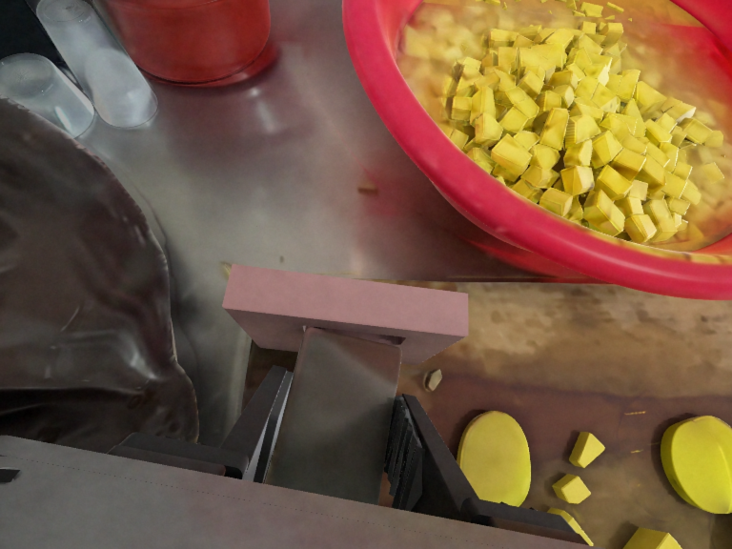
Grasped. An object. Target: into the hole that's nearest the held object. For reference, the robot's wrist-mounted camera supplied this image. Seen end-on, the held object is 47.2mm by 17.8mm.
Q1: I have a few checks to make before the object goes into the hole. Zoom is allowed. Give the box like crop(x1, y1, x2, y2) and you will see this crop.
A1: crop(220, 300, 450, 530)
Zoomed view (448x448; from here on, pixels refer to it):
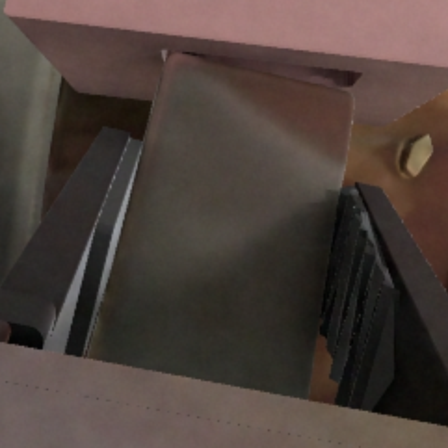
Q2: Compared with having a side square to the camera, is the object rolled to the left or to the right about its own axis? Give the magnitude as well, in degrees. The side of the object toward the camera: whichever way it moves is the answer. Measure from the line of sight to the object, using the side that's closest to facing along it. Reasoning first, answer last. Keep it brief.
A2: Across its leading end, its midline runs from x=168, y=55 to x=347, y=99
Square to the camera, that would run from x=168, y=59 to x=350, y=96
So it's rolled about 9° to the right
Answer: 9 degrees right
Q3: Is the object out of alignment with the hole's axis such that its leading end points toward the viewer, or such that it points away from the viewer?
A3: away
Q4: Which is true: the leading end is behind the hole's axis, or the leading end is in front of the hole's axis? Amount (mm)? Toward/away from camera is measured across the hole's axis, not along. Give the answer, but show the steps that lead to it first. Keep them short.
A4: Leading end at x=259, y=77, hole at x=261, y=69
Gap along the axis ≈ 2.2 mm
Pushed straight in, it lands at x=260, y=68
Its miss has a component of 0.4 px toward the viewer
Scale that way ≈ 0.85 px/mm
Offset = 0.4 / 0.85 = 0.5 mm
Answer: 0.5 mm in front
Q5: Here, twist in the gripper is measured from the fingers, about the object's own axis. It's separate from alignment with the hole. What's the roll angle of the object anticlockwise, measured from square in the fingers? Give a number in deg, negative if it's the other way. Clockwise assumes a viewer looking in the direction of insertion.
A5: -3
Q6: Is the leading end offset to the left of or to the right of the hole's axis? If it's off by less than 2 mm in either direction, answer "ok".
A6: ok
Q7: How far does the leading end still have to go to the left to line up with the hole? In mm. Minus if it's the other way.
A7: -0.2
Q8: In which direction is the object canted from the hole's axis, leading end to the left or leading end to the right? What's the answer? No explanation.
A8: right
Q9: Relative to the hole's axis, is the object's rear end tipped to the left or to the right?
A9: left
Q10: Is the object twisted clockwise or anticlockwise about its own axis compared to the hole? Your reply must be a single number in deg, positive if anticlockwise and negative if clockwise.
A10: -7
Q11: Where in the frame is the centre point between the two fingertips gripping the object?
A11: x=230, y=218
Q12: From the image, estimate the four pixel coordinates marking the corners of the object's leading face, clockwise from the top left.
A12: x=171, y=46, x=358, y=92, x=337, y=105, x=165, y=63
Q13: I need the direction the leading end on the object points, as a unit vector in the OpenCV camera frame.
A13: [0.18, -0.89, 0.42]
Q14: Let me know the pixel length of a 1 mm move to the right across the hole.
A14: 4.0
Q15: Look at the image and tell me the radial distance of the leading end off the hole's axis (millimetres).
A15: 0.6
